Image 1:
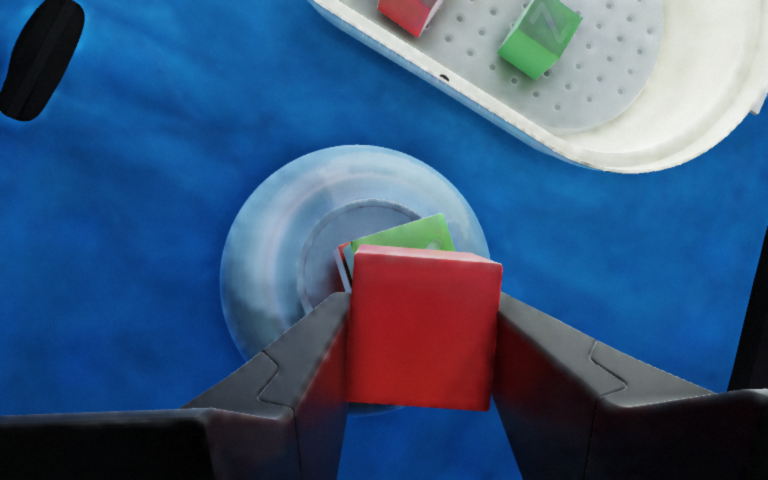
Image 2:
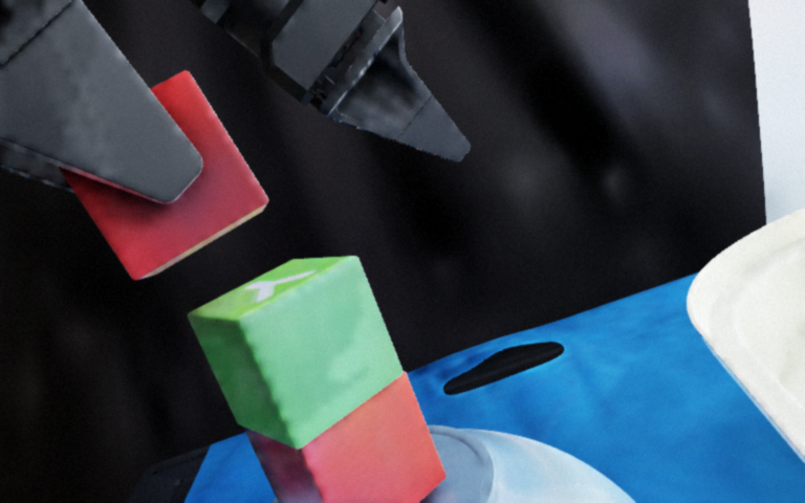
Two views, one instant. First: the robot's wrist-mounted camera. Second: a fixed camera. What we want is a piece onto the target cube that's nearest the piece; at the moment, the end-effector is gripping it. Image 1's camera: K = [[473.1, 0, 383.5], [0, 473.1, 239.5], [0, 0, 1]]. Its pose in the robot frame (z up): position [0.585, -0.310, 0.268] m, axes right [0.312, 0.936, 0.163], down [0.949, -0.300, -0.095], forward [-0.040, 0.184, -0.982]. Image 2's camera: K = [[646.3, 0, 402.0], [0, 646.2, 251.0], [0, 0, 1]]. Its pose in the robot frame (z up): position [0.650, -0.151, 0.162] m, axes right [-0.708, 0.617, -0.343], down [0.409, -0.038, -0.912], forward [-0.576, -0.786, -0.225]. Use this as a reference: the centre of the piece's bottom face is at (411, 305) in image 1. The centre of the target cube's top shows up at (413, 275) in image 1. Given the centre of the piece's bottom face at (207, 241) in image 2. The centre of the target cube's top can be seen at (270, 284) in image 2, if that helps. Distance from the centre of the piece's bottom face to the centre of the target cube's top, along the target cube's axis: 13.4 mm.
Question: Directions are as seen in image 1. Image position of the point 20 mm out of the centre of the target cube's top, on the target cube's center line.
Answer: (432, 273)
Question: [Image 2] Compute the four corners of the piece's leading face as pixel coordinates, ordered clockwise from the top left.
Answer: (133, 282), (270, 201), (264, 210), (153, 276)
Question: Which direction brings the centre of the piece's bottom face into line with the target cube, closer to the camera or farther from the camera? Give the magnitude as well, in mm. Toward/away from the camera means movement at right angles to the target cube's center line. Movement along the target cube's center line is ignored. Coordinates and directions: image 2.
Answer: 3.1 mm closer
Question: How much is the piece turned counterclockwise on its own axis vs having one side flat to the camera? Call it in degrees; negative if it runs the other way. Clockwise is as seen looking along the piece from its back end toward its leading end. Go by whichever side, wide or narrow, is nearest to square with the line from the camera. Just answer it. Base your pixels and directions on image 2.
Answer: -1.8
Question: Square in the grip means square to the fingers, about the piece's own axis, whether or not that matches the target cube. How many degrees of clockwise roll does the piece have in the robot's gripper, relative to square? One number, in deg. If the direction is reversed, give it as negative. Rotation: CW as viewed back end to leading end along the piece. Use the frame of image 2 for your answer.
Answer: 6.4
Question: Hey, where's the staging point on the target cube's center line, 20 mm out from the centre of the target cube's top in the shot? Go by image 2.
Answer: (233, 199)
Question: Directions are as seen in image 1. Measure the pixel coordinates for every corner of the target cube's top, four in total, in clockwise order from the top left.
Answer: (349, 241), (443, 211), (476, 307), (382, 341)
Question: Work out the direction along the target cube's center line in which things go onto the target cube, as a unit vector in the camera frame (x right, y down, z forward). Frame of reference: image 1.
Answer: [-0.16, 0.09, 0.98]
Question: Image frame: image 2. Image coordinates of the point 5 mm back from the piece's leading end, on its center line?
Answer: (194, 221)
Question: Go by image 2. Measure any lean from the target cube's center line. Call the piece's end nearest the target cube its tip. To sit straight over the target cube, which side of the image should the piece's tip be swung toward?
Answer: Left
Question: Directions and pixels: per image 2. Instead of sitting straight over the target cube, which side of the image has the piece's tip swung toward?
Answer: Right
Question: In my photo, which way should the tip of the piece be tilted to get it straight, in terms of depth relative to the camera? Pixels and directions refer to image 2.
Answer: Away from the camera
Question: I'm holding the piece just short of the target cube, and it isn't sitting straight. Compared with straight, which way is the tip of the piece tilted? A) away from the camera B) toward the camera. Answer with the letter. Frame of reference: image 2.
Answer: B
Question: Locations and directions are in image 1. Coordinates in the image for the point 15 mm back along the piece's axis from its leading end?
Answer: (416, 317)
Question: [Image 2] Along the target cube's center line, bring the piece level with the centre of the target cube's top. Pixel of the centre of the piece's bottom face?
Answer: (232, 297)
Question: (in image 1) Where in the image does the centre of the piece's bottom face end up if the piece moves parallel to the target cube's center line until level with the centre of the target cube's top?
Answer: (401, 303)
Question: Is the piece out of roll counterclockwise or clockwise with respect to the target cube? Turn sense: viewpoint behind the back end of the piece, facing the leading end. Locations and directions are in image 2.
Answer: Clockwise
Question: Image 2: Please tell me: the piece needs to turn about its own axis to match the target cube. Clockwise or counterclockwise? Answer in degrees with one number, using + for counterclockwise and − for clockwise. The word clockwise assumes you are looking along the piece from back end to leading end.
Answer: 22.3
